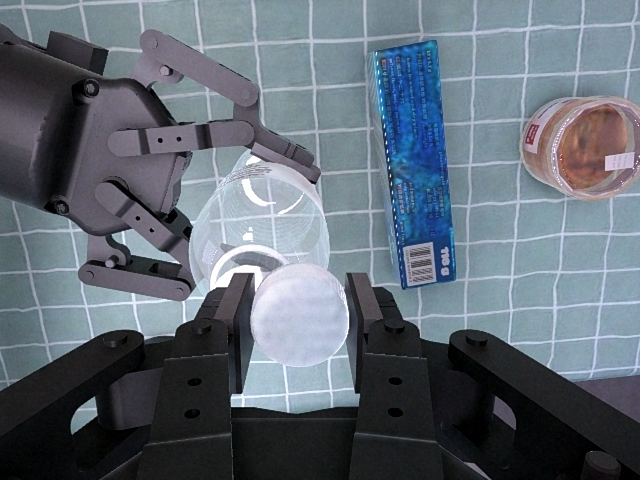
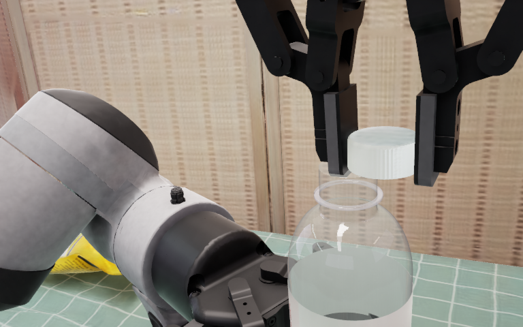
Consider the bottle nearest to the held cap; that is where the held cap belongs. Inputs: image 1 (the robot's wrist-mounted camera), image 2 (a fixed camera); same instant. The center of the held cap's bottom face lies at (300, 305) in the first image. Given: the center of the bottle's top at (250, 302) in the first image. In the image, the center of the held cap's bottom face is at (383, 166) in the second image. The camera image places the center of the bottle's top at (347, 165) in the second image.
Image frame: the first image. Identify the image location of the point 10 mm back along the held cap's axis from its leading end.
(300, 319)
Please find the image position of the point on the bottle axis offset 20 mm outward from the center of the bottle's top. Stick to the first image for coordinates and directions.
(244, 331)
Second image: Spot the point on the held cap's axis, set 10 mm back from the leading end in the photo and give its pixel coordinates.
(383, 144)
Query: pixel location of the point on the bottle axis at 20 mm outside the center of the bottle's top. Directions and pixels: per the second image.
(347, 122)
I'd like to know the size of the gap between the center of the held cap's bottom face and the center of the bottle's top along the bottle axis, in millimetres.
1.9 mm
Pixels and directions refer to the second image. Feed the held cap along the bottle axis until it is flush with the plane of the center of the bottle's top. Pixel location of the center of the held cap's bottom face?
(383, 170)
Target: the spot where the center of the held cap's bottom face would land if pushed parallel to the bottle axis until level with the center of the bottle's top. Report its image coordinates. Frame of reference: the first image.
(300, 303)
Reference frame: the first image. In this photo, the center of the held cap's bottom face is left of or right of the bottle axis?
right
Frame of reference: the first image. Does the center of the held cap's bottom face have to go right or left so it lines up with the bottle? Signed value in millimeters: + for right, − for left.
-16.2
